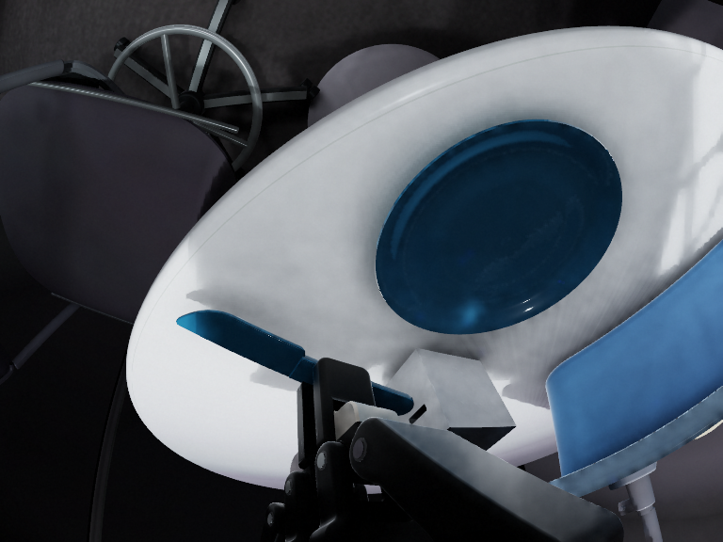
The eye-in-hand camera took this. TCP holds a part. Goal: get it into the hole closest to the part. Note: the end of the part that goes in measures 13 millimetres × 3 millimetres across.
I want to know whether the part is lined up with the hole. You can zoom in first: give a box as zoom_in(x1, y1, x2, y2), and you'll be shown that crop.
zoom_in(350, 360, 480, 490)
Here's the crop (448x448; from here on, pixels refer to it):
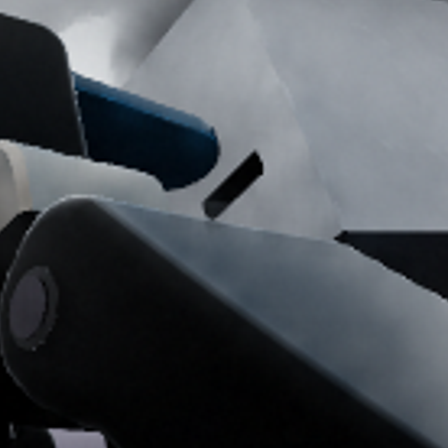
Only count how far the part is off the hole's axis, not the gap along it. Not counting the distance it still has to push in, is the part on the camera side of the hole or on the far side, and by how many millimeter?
On the camera side, 6.9 mm.
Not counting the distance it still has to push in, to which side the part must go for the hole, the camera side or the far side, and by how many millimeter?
To the far side, 6.9 mm.
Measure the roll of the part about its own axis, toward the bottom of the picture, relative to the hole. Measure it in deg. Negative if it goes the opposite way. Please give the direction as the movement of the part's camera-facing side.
-2
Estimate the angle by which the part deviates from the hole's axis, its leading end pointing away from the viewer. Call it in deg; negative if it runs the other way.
-3
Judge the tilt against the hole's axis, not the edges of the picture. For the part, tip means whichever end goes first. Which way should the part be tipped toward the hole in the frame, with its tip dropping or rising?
rising
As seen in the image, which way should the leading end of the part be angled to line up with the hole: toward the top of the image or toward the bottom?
top
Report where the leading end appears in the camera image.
(208, 166)
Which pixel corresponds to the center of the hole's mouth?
(232, 187)
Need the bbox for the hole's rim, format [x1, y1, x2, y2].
[201, 148, 265, 225]
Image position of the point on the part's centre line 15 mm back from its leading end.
(112, 134)
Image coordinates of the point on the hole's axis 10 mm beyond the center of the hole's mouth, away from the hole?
(174, 183)
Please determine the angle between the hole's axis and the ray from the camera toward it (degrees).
51 deg
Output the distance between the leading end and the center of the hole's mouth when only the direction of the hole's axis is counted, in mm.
9.8 mm
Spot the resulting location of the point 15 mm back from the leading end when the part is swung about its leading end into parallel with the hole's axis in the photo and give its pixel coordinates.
(111, 157)
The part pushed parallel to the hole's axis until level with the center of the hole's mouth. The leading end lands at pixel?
(266, 171)
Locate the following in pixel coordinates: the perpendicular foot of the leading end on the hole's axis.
(175, 183)
